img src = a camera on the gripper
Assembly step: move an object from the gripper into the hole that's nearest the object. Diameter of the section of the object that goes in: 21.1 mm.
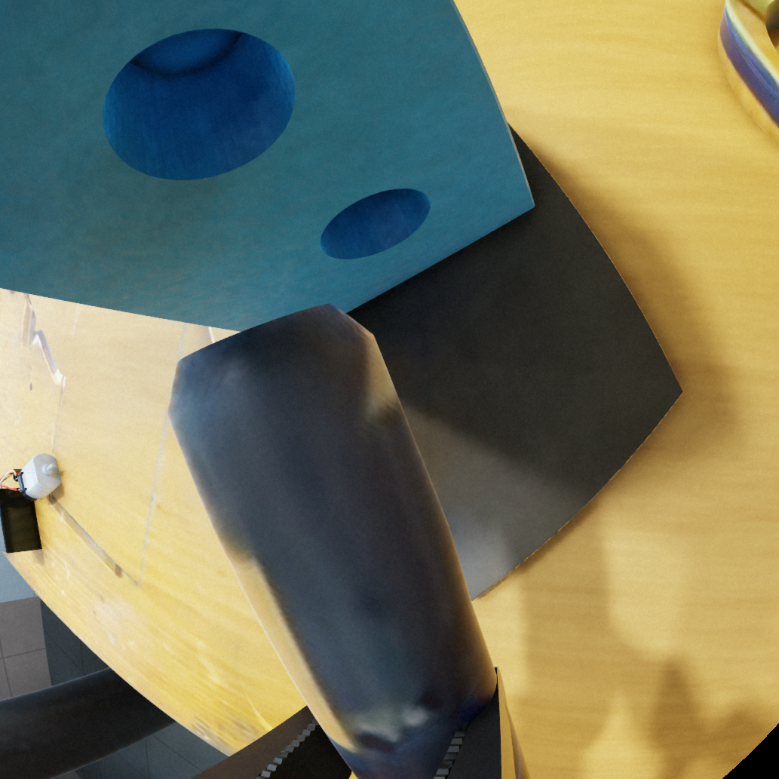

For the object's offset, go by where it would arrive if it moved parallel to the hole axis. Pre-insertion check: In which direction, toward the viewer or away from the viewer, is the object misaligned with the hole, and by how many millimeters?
Away from the viewer, 5.7 mm
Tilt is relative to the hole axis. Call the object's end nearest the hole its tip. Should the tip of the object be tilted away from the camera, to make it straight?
Yes
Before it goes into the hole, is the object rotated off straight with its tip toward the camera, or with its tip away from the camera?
It's rotated with its tip toward the camera.
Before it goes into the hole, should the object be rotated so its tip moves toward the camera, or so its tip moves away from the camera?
It should be rotated so its tip moves away from the camera.
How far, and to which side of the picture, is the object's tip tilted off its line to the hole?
5° to the left
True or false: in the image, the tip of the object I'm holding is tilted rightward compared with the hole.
False
